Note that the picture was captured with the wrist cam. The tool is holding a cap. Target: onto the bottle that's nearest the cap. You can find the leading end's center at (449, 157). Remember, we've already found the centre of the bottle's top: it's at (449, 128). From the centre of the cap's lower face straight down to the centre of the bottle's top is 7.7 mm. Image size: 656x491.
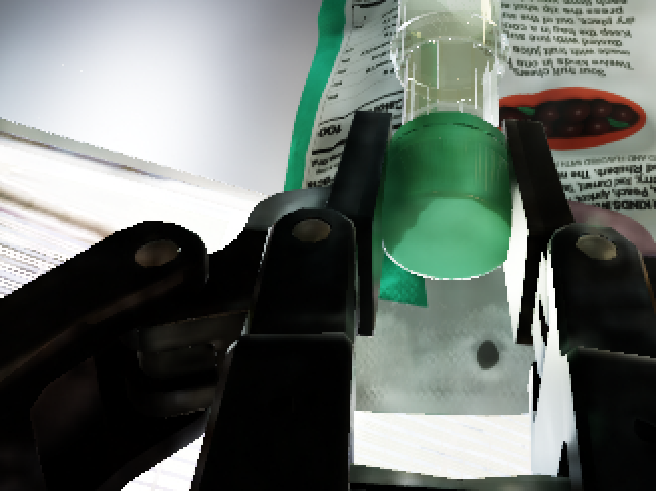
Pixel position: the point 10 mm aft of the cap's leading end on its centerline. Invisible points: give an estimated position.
(448, 196)

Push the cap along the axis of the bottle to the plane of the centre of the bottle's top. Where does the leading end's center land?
(449, 124)

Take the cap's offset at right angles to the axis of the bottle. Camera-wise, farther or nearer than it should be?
Nearer

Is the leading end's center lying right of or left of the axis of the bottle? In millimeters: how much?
0.1 mm left

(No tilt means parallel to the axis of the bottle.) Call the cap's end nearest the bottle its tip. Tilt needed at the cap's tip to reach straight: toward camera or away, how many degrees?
Toward, 15.9°

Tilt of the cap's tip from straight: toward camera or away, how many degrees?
Away, 15.9°
